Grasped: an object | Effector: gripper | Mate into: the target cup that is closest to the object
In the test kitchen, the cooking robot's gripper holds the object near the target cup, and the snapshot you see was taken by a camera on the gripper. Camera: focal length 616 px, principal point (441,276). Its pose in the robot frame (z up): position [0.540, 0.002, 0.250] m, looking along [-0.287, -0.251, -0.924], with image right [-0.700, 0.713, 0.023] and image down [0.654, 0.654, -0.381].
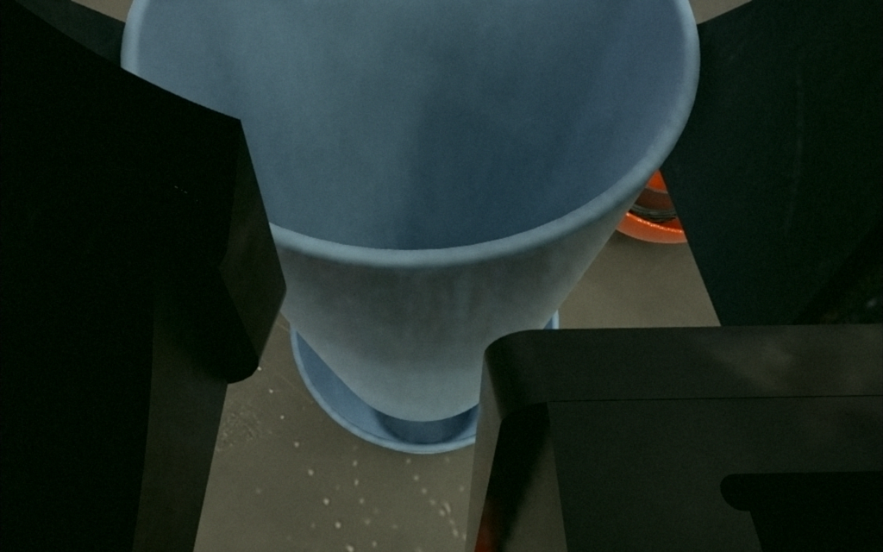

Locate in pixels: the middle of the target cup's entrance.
(425,312)
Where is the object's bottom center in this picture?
(423,332)
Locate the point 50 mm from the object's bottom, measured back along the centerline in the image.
(420,253)
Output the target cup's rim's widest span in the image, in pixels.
256 px
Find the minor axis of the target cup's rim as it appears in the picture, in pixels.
242 px
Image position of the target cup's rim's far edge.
(424,200)
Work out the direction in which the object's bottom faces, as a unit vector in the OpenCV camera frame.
[-0.01, 0.46, 0.89]
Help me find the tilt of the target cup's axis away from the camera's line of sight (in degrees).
19°
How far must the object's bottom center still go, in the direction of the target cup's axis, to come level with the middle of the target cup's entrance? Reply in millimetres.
3.9 mm
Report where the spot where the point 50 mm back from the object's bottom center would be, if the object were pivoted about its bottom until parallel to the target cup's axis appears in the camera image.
(422,269)
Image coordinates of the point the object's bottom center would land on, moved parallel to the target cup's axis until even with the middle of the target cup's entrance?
(423,336)
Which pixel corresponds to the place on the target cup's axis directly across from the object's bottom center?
(425,308)
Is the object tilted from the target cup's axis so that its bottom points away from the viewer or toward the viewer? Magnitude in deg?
toward, 5°
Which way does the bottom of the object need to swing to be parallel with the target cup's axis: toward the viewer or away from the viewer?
away
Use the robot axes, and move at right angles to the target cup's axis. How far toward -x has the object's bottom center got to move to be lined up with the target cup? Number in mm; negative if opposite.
5.9
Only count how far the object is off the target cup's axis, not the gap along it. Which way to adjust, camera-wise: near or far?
Far.
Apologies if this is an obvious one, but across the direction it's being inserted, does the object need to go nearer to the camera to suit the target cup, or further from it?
further
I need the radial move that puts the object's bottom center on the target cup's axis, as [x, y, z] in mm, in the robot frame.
[-5.9, -5.1, 0.0]
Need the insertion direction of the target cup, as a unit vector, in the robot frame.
[0.00, 0.00, -1.00]
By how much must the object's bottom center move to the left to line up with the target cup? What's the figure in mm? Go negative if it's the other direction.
-0.6
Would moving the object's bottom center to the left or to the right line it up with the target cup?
right
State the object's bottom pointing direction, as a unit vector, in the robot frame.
[0.05, 0.06, -1.00]
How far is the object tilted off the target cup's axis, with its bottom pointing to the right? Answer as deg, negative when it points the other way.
0
